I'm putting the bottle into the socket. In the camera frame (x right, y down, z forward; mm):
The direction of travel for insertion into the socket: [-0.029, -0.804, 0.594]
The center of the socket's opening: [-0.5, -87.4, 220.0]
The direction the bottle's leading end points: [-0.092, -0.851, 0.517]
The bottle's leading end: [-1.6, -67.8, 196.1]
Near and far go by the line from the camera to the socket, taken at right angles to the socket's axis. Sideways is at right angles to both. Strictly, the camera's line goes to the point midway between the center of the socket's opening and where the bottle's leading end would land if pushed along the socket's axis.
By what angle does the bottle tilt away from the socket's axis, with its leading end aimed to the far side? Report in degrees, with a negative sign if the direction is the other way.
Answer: -5.3
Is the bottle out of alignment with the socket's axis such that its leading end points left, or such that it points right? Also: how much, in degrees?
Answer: 3.5 deg left
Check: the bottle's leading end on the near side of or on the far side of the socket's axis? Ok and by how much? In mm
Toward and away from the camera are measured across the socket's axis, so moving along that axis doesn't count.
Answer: 7.6 mm to the near side
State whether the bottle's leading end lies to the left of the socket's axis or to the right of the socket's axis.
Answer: left
